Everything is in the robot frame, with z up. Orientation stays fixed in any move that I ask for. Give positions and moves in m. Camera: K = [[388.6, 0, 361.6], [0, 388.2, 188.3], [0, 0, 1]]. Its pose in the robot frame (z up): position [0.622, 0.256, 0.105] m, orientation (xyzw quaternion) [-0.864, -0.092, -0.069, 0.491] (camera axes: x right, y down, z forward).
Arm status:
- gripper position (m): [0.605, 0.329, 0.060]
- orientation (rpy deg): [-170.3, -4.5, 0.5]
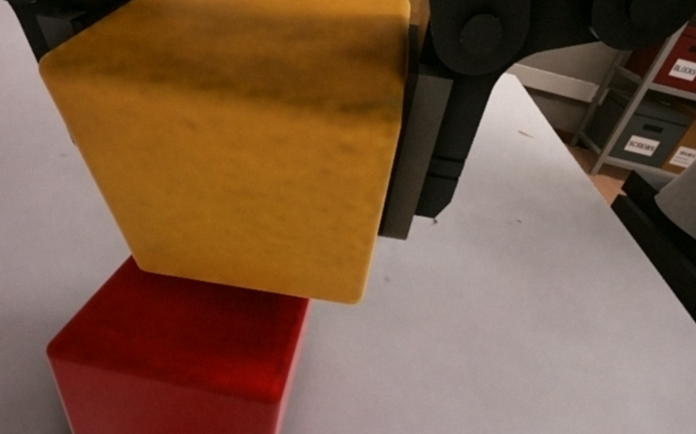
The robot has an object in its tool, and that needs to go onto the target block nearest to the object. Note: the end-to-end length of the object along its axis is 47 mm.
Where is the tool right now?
[0.605, 0.329, 0.060]
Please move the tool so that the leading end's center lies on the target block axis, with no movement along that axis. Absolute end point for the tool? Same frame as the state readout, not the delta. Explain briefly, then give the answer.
Now at [0.605, 0.329, 0.060]
Move by [-0.011, -0.013, 0.000]
x: 0.605 - 0.011 = 0.594
y: 0.329 - 0.013 = 0.316
z: 0.060 + 0.000 = 0.060
Final answer: [0.594, 0.316, 0.060]
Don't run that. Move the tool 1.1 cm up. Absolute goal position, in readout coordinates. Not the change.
[0.605, 0.329, 0.071]
